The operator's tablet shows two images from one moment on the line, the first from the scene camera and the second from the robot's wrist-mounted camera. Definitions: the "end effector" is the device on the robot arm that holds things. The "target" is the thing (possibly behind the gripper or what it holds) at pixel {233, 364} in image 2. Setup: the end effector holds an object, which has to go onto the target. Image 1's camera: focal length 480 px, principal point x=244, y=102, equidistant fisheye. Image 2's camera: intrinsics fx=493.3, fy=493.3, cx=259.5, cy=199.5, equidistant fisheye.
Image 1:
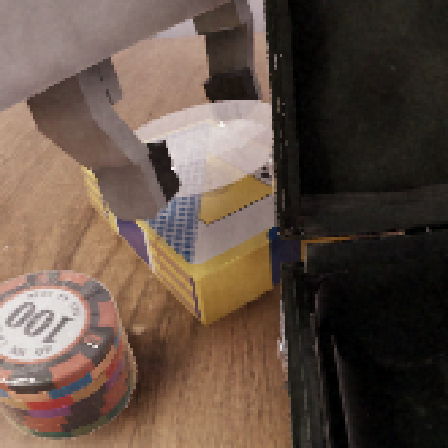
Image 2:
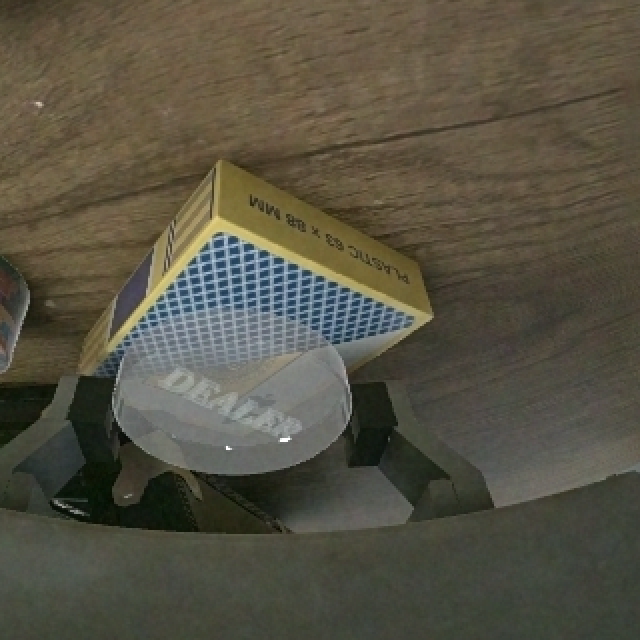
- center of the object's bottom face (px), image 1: x=200, y=156
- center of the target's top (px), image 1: x=204, y=176
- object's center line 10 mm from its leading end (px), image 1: x=192, y=131
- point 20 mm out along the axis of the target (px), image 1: x=198, y=126
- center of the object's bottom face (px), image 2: x=232, y=389
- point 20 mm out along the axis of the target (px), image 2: x=233, y=430
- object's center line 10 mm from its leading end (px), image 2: x=232, y=420
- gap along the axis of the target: 8.4 mm
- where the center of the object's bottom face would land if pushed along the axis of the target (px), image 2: x=232, y=363
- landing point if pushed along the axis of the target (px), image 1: x=202, y=176

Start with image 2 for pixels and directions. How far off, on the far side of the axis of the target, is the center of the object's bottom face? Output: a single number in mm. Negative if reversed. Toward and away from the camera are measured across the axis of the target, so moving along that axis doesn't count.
-0.8

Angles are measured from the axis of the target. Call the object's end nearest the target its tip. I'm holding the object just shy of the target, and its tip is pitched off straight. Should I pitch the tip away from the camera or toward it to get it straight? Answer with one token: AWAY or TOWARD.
TOWARD

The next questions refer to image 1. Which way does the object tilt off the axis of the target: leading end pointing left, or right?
right
